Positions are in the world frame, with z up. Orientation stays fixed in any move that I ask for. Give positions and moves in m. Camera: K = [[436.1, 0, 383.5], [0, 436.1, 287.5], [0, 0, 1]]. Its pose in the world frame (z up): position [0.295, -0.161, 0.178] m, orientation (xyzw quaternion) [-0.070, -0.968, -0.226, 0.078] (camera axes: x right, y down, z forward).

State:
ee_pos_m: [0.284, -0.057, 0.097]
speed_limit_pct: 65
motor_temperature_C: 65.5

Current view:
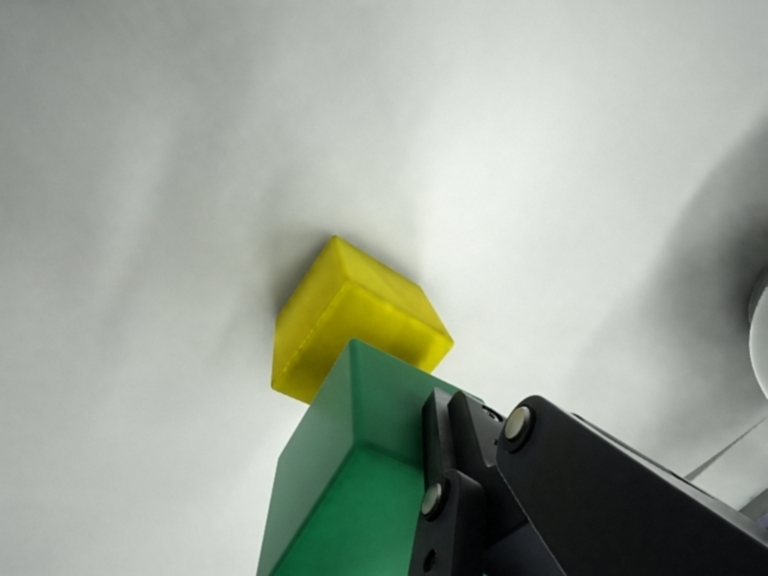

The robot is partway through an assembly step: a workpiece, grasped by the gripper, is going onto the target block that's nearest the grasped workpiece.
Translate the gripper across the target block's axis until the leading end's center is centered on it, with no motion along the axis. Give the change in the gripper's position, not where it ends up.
[0.001, -0.009, 0.000]
